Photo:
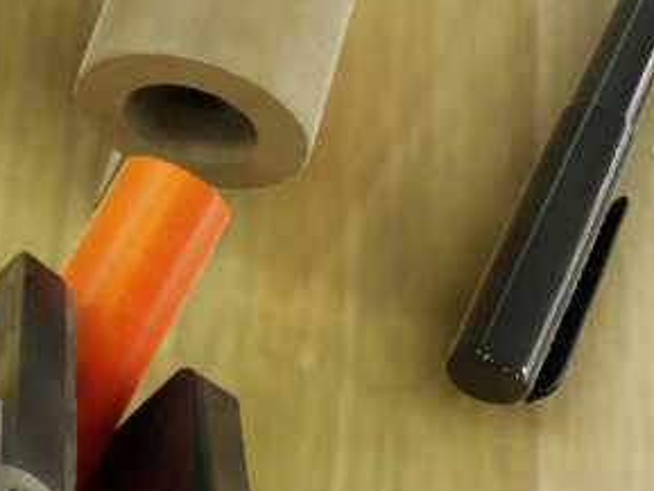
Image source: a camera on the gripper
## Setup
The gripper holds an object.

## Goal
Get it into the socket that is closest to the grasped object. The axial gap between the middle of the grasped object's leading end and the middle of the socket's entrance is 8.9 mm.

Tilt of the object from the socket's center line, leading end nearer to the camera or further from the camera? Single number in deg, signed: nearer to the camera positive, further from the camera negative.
+7
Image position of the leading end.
[177, 188]
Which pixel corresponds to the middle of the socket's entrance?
[190, 125]
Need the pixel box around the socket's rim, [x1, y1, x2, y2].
[122, 84, 258, 163]
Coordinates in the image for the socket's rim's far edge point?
[180, 157]
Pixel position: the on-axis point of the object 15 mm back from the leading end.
[118, 295]
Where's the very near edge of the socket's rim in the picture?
[201, 90]
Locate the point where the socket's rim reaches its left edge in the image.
[123, 103]
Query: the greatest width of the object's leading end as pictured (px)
118
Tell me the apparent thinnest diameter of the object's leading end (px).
40
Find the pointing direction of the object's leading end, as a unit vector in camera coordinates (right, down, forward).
[0.47, -0.83, 0.30]
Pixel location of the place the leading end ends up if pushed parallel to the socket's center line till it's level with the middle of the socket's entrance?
[197, 126]
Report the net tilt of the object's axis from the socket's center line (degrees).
13
